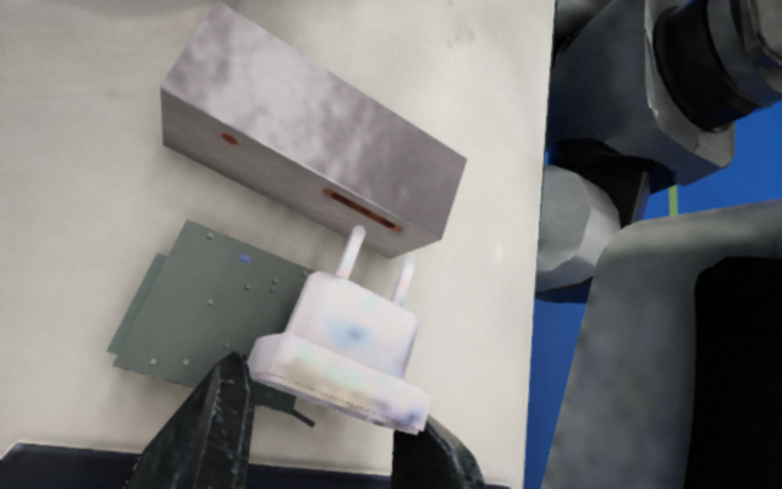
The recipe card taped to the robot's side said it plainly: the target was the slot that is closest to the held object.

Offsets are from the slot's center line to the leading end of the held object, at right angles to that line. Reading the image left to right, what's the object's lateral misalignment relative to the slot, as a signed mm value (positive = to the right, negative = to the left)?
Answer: +10.2 mm
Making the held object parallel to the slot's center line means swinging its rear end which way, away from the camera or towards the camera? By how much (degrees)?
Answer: Away, 4°
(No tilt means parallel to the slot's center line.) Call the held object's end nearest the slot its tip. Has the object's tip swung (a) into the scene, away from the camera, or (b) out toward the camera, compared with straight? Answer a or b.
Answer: a
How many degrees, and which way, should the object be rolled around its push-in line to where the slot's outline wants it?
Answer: 4° counterclockwise.
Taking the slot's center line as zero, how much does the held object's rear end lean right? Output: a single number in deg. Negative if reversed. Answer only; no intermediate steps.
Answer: 1
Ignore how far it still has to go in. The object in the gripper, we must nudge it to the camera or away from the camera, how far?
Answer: Away from the camera, 6.4 mm.
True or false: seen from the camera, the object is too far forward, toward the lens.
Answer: True
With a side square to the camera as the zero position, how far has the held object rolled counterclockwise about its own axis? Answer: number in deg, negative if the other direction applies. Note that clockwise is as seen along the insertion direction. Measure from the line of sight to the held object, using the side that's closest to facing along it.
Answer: -24
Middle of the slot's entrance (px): (363,211)
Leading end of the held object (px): (386,241)
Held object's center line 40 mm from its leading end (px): (341,372)
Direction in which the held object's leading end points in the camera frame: [0.30, -0.86, 0.41]
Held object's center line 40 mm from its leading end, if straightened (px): (338,372)
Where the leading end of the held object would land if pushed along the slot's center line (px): (396,215)
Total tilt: 4°
